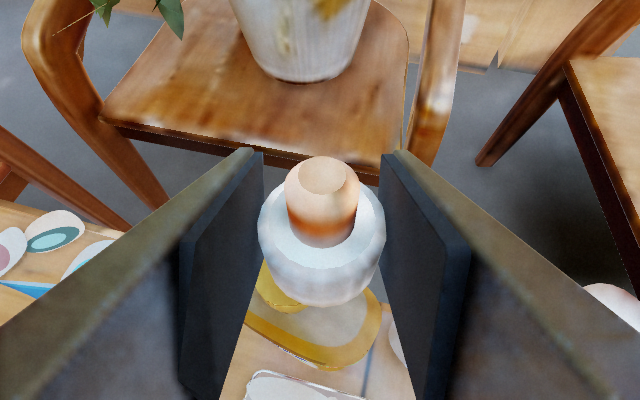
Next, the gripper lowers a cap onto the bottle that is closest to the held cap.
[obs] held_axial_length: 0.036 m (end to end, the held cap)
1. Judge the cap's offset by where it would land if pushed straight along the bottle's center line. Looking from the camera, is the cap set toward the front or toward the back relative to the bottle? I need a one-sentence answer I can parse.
It is set toward the front.

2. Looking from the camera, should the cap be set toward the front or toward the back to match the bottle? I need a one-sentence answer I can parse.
It should be set toward the back.

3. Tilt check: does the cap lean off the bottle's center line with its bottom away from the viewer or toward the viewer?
toward

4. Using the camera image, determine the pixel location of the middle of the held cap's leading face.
[322, 251]

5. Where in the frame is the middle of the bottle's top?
[286, 270]

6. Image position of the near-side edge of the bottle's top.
[293, 305]

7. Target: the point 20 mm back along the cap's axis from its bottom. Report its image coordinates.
[322, 216]

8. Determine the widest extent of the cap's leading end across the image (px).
110

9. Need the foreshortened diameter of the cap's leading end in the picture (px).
101

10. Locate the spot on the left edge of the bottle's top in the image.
[252, 278]

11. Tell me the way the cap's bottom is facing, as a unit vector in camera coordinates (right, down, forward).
[0.01, 0.54, 0.84]

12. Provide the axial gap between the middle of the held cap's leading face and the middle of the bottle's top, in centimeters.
3.2

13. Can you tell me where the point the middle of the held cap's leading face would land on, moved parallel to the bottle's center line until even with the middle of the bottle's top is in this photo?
[322, 279]
